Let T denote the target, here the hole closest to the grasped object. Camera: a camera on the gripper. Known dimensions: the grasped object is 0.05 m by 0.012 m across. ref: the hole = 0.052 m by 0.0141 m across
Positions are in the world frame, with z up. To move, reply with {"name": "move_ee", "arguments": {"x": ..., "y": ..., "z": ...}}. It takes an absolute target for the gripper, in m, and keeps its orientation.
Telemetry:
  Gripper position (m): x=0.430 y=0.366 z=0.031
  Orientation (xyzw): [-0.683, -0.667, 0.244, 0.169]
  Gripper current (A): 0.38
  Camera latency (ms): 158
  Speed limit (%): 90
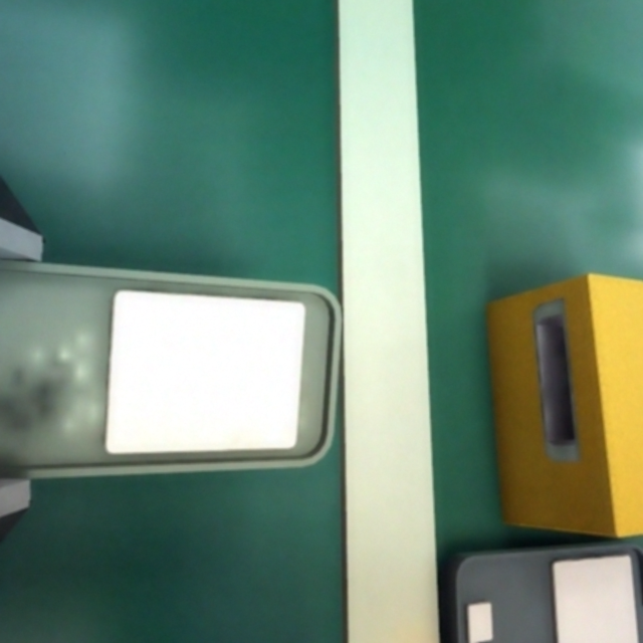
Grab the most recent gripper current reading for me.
0.38 A

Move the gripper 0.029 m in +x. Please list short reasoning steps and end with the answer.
Now at x=0.430 y=0.366 z=0.031
Move by x=0.029 y=0.000 z=0.000
x: 0.430 + 0.029 = 0.459
y: 0.366 + 0.000 = 0.366
z: 0.031 + 0.000 = 0.031
=> {"name": "move_ee", "arguments": {"x": 0.459, "y": 0.366, "z": 0.031}}
